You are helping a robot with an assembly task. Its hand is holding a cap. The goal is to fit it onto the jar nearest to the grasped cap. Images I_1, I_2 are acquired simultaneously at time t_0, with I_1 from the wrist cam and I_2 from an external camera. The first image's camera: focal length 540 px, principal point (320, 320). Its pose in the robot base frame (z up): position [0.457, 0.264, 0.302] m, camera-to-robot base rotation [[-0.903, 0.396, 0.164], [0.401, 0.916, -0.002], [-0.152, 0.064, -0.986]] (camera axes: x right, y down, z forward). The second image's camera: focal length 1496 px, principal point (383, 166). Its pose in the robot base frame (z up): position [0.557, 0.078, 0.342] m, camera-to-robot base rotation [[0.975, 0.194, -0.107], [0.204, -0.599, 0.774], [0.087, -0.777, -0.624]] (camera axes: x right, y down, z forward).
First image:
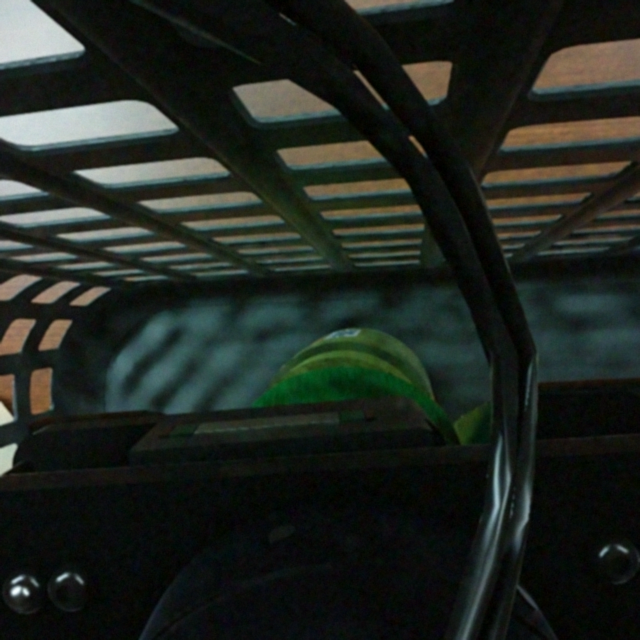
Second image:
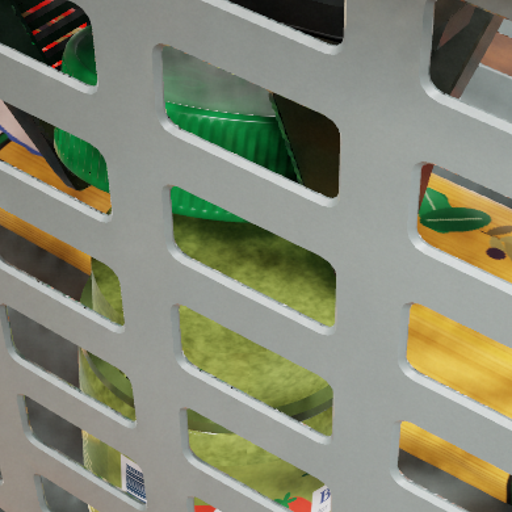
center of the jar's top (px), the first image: (339, 447)
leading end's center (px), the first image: (344, 473)
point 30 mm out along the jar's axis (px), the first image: (327, 480)
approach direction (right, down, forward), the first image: [0.15, -0.06, 0.99]
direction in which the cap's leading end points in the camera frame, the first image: [0.02, -0.35, 0.94]
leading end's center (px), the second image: (223, 155)
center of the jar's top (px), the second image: (235, 250)
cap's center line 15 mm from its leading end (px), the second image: (231, 85)
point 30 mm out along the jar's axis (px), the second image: (239, 138)
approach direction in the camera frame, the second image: [-0.09, 0.78, 0.62]
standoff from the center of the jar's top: 23.5 mm
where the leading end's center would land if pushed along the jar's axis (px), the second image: (221, 242)
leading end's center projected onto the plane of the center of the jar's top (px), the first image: (351, 448)
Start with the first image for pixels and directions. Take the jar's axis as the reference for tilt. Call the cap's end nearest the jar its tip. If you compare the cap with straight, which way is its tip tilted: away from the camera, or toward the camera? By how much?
Toward the camera, 14 degrees
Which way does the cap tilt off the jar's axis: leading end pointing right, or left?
left
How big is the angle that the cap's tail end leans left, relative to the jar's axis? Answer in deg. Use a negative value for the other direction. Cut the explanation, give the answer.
-12
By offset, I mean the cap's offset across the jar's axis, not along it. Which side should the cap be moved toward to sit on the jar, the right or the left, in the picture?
left
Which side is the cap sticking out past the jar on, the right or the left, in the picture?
right
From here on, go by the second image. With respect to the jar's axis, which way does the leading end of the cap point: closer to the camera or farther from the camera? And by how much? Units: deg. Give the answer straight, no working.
closer, 18°
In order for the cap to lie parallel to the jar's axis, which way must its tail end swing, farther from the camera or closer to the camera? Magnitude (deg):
closer, 18°
